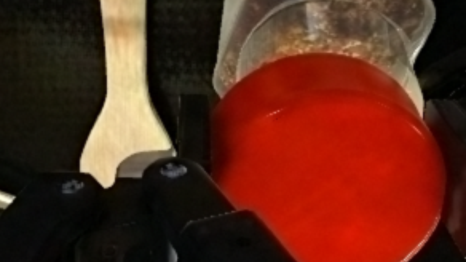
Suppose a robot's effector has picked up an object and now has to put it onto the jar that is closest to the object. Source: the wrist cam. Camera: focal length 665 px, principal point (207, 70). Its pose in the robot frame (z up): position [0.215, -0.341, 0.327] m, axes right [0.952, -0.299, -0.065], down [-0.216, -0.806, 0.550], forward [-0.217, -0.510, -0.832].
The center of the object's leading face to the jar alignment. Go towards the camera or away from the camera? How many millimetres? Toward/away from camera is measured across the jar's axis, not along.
0.3 mm towards

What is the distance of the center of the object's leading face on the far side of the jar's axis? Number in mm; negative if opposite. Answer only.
+0.3

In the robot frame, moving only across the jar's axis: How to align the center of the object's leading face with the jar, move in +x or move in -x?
+x

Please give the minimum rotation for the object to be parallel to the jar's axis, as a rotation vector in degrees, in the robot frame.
[8, -7, 0]

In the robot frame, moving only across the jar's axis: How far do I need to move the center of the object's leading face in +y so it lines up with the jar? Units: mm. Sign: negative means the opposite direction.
-0.3

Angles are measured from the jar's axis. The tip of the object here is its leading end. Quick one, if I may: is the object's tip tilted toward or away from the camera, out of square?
Away

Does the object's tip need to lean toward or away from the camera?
It needs to lean toward the camera.

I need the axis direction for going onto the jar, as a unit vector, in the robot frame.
[0.00, 0.00, -1.00]

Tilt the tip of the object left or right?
Right

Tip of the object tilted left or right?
Left

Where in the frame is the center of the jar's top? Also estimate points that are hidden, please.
(328, 118)

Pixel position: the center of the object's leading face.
(311, 154)

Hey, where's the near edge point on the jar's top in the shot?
(319, 38)

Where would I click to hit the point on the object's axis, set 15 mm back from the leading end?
(321, 186)

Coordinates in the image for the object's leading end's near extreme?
(296, 53)

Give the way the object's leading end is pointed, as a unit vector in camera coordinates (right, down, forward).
[-0.02, -0.40, 0.92]

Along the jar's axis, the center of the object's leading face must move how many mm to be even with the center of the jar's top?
13.9 mm

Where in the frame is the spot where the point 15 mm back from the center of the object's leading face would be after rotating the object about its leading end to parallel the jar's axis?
(315, 195)

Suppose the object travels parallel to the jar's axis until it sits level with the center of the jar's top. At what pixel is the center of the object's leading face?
(308, 121)

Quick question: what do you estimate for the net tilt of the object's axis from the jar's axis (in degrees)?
11
